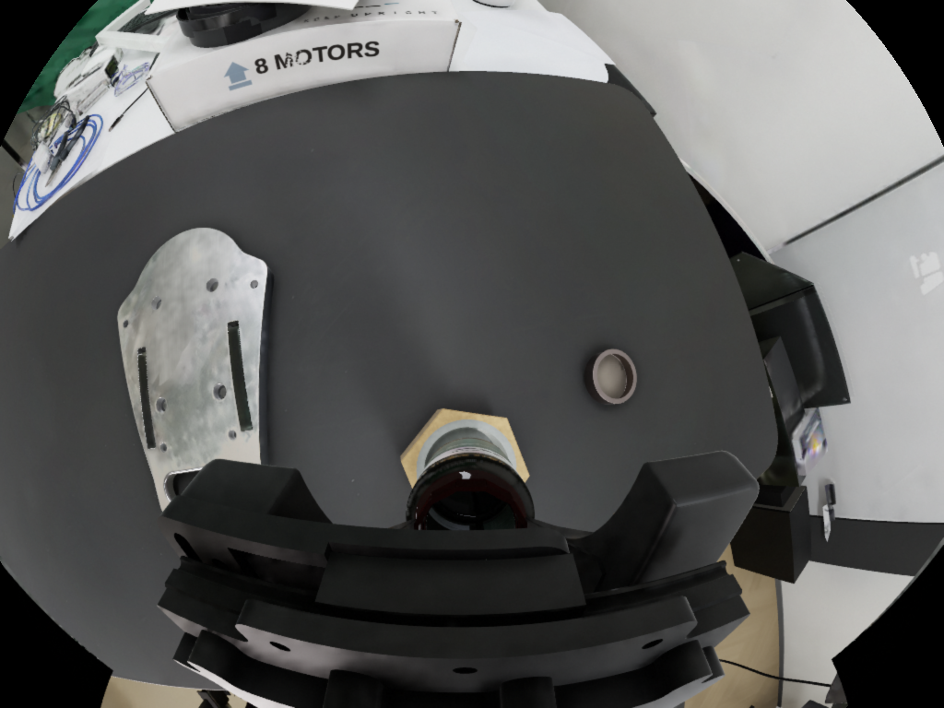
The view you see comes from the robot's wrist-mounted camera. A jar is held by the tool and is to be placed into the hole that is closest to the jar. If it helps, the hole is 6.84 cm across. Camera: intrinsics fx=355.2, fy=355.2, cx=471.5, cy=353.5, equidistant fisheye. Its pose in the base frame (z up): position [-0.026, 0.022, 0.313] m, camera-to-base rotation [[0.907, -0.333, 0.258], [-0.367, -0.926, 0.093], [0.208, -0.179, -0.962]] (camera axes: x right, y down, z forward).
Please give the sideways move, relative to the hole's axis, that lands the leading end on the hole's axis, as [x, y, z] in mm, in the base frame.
[4.6, 2.3, 0.0]

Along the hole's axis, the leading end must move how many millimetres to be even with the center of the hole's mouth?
Hard to tell from nearly end-on: about 11 to 41 mm. A side view would help.

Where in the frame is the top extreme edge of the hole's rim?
[467, 427]

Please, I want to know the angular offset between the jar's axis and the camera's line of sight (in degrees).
13

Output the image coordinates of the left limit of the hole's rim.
[424, 470]

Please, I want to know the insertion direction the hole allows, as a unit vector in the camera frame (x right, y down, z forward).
[-0.21, 0.18, 0.96]

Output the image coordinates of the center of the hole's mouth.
[467, 470]

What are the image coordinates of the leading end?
[469, 479]

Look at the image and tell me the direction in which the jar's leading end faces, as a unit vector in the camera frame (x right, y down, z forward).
[-0.01, 0.12, 0.99]

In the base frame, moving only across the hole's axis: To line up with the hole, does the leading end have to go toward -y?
No

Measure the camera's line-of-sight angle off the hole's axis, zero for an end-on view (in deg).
14

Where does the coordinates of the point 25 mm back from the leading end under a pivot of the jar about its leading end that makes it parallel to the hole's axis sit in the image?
[476, 485]

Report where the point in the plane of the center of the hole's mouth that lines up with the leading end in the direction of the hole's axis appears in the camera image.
[463, 475]

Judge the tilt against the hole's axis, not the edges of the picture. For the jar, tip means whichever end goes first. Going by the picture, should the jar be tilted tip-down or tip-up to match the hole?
tip-down

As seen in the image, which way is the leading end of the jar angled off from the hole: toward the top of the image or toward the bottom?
top

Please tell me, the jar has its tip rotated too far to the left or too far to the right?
Too far to the right.

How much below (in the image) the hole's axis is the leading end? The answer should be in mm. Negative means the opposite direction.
4

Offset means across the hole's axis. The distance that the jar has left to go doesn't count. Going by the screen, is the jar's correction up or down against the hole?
The correction is up on the screen.

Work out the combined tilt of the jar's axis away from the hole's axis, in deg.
12
